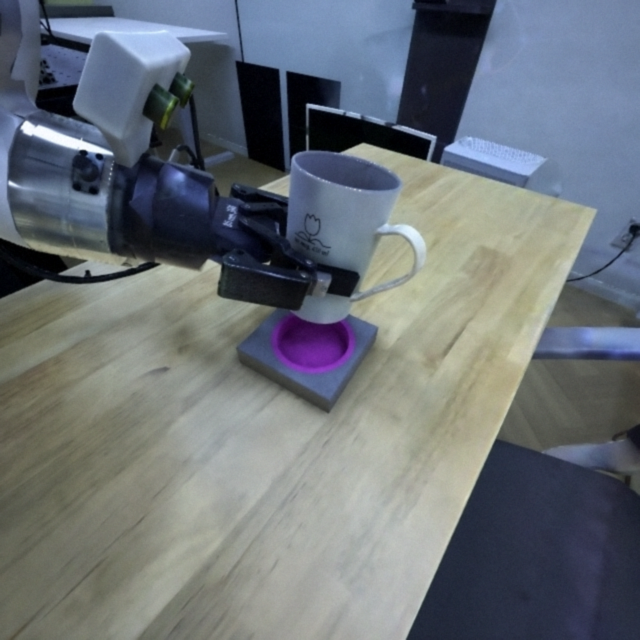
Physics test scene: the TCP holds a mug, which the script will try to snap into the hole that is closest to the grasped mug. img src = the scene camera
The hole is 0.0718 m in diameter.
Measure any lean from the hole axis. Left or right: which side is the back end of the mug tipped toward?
Right
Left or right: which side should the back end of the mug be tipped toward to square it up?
Left
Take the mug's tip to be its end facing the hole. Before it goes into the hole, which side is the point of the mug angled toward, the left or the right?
It's angled toward the left.
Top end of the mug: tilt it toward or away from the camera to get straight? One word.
toward
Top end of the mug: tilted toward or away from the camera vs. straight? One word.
away
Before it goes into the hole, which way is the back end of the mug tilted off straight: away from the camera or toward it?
The back end is tilted 5° away from the camera.
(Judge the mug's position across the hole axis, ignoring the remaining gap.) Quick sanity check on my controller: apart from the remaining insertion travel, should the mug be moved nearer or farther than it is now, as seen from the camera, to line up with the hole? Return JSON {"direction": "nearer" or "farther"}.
{"direction": "nearer"}
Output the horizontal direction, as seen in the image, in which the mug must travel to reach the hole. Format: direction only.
left
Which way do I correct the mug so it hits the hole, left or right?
left
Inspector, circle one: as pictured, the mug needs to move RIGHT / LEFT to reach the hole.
Left
